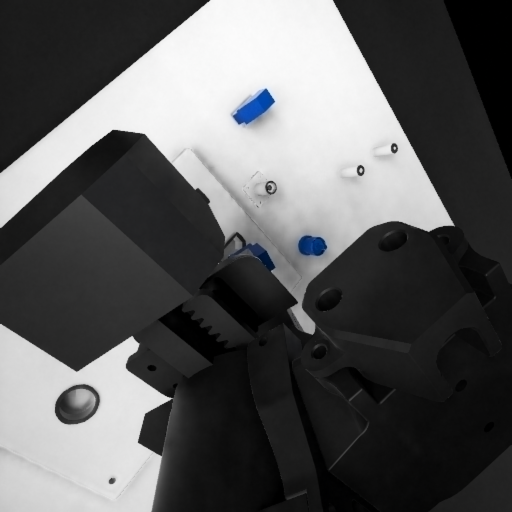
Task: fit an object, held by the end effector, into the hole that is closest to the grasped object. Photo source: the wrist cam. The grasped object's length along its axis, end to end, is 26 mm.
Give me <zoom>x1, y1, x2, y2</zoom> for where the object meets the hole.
<zoom>190, 220, 290, 320</zoom>
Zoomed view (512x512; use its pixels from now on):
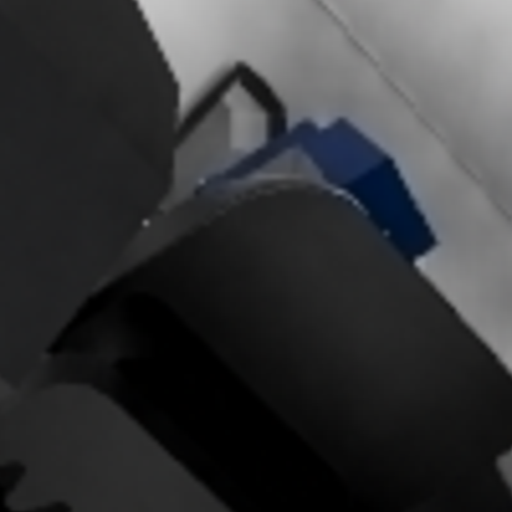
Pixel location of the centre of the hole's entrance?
(216, 161)
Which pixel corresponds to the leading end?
(265, 181)
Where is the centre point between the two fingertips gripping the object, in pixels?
(299, 222)
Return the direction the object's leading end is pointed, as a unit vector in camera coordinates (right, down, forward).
[-0.33, -0.30, 0.90]
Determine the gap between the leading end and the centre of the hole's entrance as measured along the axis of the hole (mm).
6.1
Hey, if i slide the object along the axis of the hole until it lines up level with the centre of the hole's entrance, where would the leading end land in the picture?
(243, 176)
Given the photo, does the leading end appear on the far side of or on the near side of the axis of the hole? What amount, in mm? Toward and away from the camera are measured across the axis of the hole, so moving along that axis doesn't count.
4.0 mm to the far side
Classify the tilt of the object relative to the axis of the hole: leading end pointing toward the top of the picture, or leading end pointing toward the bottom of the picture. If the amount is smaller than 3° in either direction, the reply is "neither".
up
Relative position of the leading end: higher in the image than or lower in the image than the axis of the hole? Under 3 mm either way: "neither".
neither
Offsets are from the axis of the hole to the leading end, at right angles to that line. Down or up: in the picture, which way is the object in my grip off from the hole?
down
